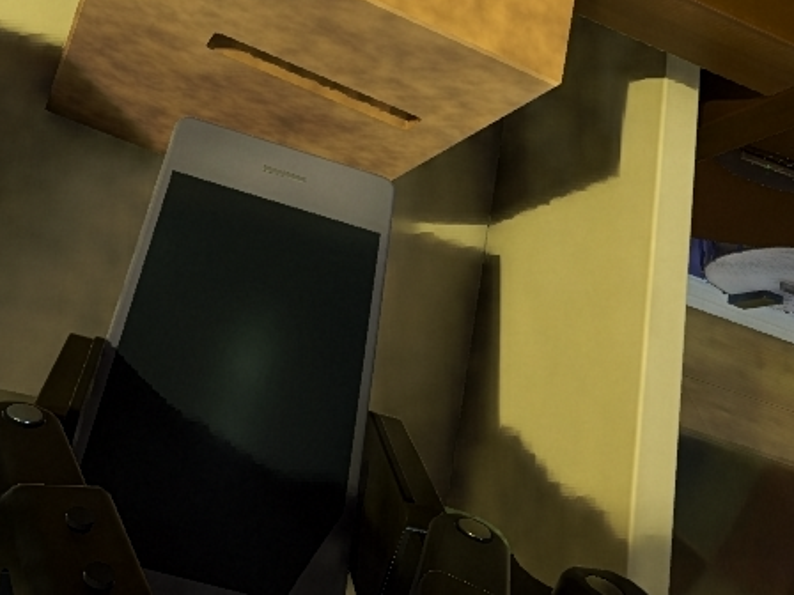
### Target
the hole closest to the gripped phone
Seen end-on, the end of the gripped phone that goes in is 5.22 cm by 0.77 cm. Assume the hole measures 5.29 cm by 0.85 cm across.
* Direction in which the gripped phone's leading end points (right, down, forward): [0.19, -0.79, 0.59]
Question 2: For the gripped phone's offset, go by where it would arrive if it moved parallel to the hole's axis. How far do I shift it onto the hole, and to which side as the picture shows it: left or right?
2 mm to the right
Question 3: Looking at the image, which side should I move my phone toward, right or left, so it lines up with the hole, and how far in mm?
Right, 2 mm
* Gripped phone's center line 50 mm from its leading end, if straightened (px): (227, 366)
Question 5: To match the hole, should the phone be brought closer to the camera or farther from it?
Closer
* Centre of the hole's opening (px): (315, 83)
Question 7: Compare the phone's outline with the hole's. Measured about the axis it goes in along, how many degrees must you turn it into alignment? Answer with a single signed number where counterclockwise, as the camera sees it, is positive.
-7.6 degrees
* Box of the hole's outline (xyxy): [205, 31, 423, 130]
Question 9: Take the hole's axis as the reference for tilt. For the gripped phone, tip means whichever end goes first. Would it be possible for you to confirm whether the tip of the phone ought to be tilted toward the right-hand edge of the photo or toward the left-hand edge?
It ought to be tilted toward the right-hand edge.
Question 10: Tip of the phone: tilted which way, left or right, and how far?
2.8° to the left
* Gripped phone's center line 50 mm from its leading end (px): (244, 352)
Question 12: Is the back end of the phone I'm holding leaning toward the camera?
Yes.
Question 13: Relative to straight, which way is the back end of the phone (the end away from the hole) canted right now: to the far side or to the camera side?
Camera side
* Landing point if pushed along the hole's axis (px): (305, 89)
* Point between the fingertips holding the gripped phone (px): (223, 413)
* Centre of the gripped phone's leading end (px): (286, 153)
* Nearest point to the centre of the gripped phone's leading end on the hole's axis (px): (297, 149)
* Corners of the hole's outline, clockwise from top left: (215, 31), (423, 119), (406, 130), (205, 46)
